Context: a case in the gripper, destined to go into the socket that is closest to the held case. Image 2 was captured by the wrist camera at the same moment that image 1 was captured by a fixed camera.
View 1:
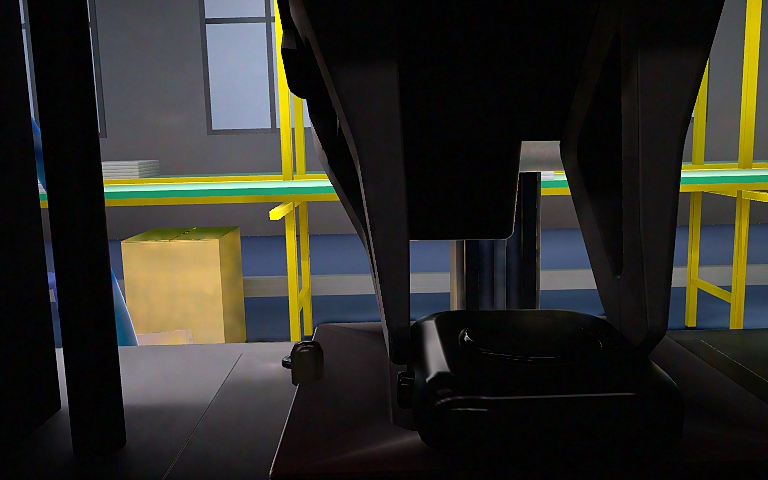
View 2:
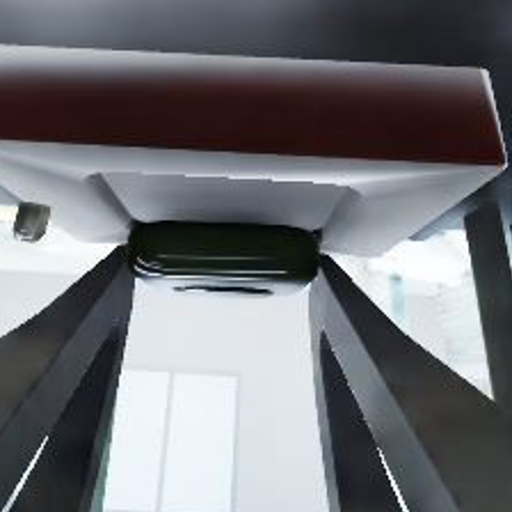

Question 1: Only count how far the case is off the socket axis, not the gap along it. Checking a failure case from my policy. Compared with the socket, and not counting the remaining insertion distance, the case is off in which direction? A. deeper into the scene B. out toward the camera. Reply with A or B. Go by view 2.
A
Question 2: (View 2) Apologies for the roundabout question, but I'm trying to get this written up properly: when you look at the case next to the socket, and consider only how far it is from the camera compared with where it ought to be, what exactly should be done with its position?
Move it closer to the camera
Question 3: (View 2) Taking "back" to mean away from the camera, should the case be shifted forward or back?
forward
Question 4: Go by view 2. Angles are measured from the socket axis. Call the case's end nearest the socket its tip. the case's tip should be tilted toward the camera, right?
no
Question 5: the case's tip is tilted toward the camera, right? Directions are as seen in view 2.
yes
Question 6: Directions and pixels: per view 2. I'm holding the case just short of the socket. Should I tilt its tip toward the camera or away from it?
Away from the camera.
